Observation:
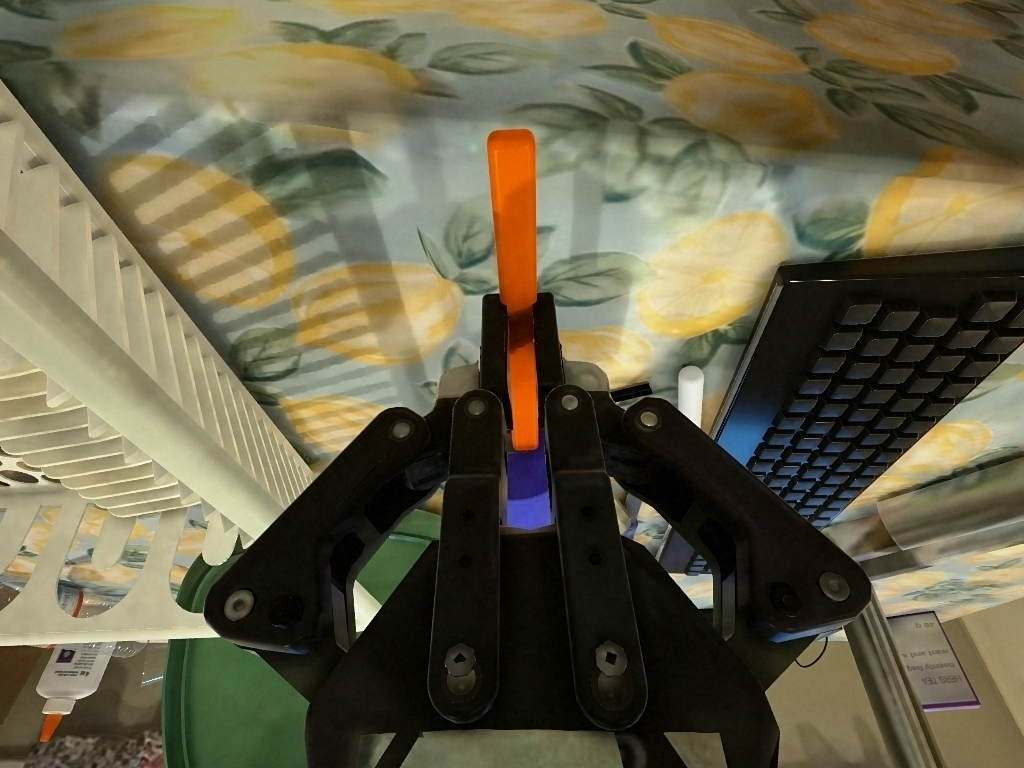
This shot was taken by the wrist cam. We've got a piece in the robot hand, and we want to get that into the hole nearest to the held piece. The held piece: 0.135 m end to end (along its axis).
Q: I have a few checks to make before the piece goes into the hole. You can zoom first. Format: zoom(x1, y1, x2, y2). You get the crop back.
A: zoom(450, 390, 550, 490)
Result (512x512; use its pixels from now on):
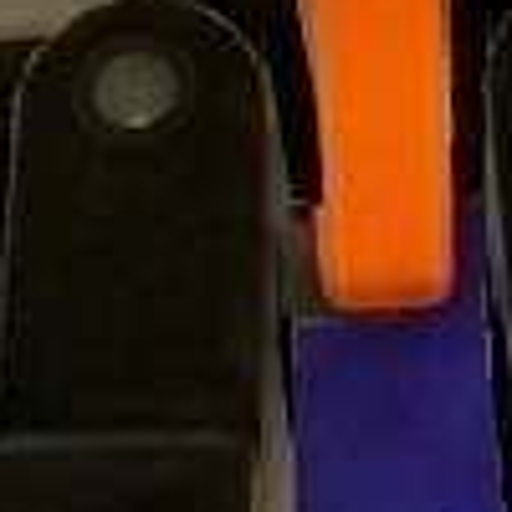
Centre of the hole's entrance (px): (331, 270)
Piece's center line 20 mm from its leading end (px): (380, 152)
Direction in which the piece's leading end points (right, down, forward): [0.05, 0.61, 0.79]
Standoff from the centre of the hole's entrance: 0.6 mm
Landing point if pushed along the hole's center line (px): (387, 286)
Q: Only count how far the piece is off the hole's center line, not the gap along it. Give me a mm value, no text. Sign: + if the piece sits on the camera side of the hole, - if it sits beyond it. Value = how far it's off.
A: 2.0
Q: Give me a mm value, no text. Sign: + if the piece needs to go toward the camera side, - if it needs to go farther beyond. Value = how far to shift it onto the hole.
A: -2.0
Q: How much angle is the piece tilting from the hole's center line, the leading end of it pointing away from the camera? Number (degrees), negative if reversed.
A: 0
